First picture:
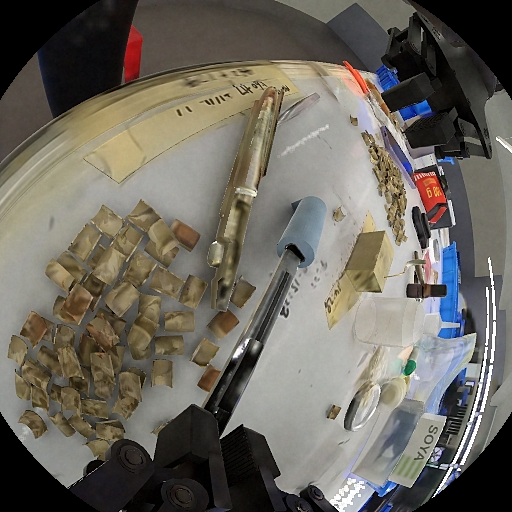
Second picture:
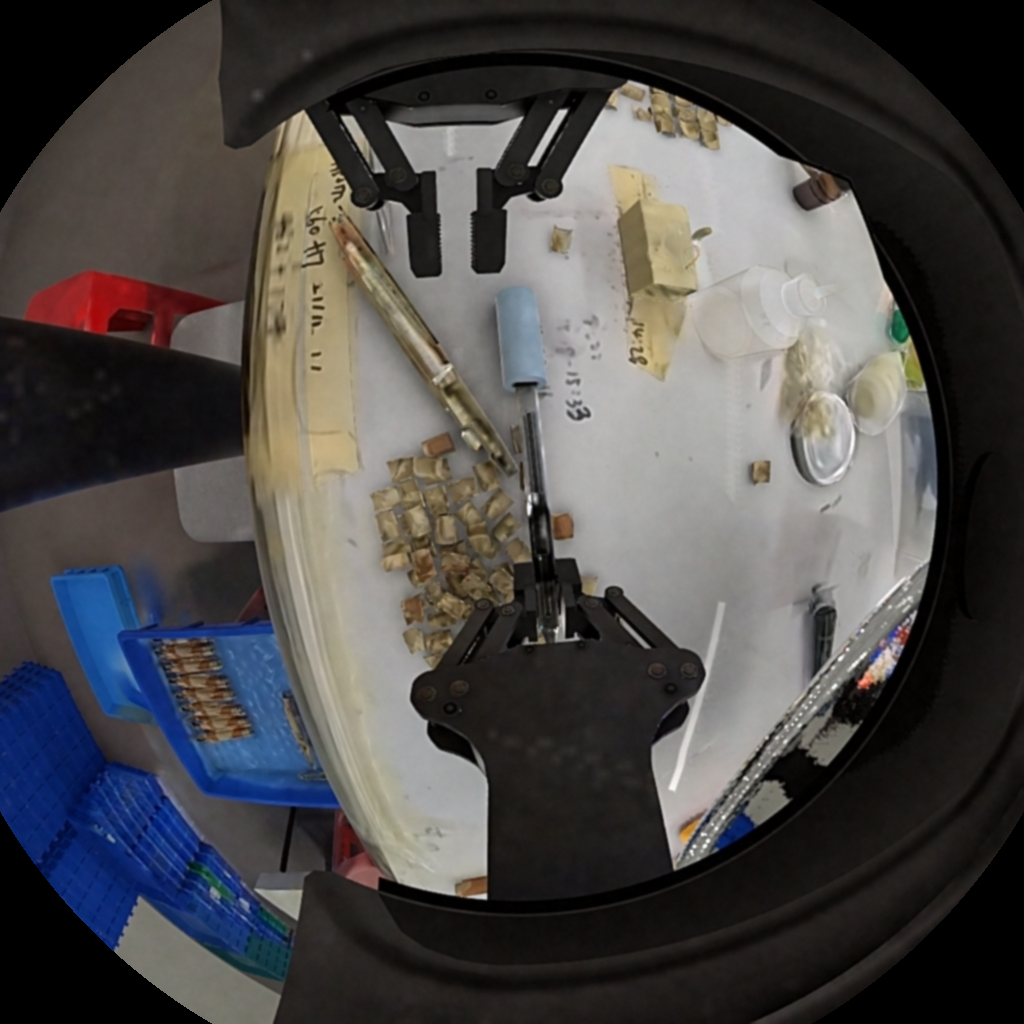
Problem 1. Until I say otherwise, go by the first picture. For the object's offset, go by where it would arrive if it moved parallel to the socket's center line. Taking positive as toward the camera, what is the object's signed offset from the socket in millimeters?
-2 mm
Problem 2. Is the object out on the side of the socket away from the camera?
Yes
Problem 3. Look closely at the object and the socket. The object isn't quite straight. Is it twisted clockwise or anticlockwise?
anticlockwise
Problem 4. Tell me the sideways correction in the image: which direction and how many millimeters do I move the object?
Right, 1 mm
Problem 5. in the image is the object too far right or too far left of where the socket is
too far left
